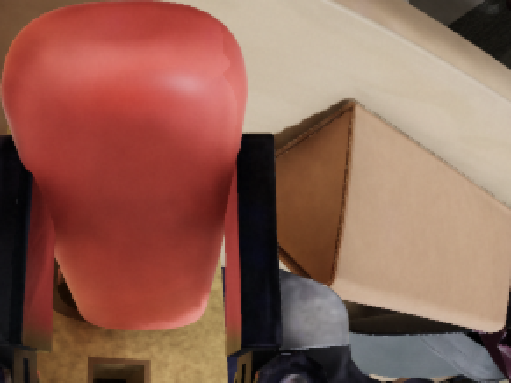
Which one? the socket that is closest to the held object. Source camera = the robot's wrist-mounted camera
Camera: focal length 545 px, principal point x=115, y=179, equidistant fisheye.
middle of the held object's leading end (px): x=142, y=296
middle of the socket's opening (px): x=120, y=284
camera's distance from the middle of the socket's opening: 17.9 cm
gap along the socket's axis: 6.6 mm
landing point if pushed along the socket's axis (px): x=137, y=302

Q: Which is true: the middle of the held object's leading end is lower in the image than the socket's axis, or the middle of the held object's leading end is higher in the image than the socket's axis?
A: lower

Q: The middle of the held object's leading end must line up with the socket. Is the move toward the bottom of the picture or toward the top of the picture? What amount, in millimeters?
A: 5.9 mm up

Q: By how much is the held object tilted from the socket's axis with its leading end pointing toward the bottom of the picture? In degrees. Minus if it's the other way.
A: 1

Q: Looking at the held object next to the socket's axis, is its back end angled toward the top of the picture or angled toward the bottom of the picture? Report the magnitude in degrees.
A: 1° up

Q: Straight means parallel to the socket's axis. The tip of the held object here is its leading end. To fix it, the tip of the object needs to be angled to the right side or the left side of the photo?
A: It needs to be angled to the left side.

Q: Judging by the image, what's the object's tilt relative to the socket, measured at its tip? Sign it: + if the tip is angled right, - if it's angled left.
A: 15°
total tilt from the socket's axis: 15°
